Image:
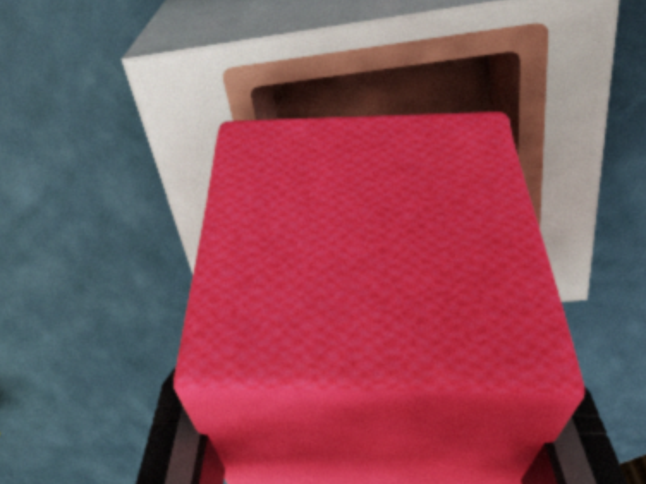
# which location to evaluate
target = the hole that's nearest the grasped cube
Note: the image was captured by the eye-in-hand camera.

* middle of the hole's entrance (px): (391, 181)
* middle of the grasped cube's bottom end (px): (358, 202)
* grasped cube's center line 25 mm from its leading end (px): (361, 277)
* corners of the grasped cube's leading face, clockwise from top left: (219, 117), (507, 107), (467, 269), (252, 269)
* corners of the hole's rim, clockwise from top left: (247, 87), (521, 49), (516, 263), (291, 281)
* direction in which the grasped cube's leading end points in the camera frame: [0.07, -0.75, 0.66]
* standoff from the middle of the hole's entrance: 9.4 mm
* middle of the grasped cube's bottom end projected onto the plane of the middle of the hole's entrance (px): (357, 184)
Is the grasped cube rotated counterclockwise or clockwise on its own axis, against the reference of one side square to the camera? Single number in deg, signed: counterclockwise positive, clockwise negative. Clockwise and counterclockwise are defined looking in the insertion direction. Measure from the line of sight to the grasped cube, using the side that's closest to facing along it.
-2
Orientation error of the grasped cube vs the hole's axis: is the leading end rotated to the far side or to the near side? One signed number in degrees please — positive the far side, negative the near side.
-16
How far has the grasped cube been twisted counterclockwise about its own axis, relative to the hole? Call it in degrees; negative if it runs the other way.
-6
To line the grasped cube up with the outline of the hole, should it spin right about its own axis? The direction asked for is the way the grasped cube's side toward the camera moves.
no
